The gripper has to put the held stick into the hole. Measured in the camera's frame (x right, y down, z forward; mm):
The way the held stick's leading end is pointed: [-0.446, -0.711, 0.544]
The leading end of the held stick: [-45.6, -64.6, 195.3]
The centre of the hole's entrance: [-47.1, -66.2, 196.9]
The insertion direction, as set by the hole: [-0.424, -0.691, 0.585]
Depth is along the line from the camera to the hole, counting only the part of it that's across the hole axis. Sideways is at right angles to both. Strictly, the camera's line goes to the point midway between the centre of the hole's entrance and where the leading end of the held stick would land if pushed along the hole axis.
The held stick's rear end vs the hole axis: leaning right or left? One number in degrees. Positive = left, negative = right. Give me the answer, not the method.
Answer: -1
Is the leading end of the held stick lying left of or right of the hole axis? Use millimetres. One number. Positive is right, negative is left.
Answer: 0.4
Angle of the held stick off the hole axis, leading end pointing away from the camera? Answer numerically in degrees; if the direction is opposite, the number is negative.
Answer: -3
